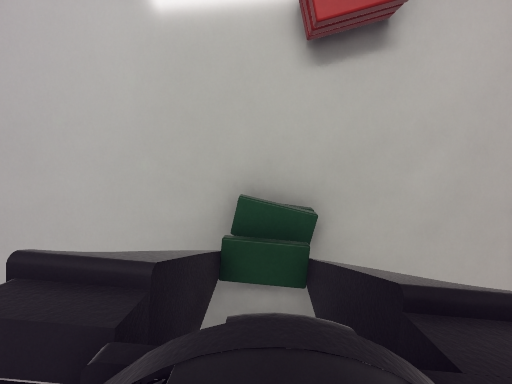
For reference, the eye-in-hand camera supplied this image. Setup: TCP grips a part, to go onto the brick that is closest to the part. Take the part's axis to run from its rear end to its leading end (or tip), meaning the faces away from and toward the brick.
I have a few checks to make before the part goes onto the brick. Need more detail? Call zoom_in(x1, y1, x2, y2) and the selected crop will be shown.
zoom_in(180, 170, 360, 350)
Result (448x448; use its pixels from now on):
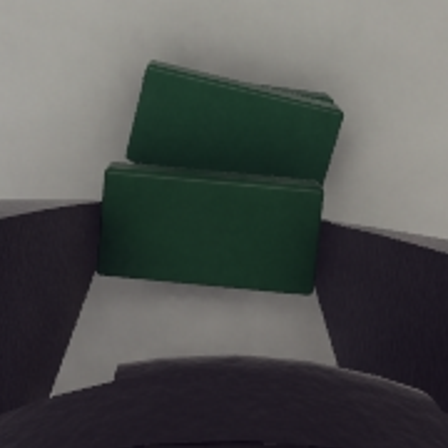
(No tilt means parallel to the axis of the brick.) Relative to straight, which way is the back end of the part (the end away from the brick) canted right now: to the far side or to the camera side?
Camera side
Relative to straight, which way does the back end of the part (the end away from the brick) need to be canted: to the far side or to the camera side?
Far side
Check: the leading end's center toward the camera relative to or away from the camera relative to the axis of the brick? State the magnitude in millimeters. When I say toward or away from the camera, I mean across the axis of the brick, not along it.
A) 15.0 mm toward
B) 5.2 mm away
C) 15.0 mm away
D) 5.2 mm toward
C
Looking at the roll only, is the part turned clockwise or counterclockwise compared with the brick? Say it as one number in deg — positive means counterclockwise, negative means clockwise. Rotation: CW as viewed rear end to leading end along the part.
+9
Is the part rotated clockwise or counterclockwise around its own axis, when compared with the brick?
Counterclockwise
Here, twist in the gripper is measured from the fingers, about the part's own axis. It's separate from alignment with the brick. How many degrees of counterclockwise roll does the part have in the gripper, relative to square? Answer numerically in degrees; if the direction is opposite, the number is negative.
-1
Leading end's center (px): (208, 221)
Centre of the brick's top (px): (233, 137)
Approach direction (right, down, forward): [0.02, -0.18, 0.98]
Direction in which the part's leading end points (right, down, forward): [0.02, -0.07, 1.00]
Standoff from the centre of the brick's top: 7.1 mm
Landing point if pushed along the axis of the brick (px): (208, 207)
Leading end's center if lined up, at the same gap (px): (235, 148)
